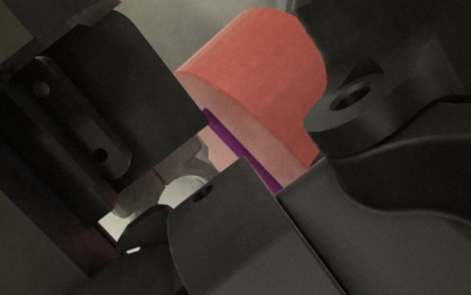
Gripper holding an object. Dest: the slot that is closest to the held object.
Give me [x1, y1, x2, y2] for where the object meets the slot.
[140, 50, 360, 270]
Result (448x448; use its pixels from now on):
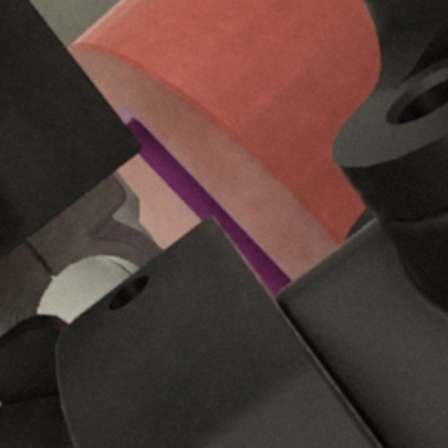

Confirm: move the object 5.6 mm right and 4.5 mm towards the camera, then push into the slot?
Not yet. Swing the object's back end 10 degrees away from the camera, pivoting on its leading end. Roll it 14 degrees counterclockwise, as seen from its back end. Then make that move, and slide it straight in.

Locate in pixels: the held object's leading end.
(163, 249)

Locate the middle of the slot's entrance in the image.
(225, 229)

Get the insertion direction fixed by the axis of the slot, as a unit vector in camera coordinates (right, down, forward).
[0.69, -0.69, 0.23]

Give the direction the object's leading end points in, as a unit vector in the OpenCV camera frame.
[0.66, -0.64, 0.39]

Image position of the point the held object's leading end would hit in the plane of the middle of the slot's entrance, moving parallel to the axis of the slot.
(200, 212)
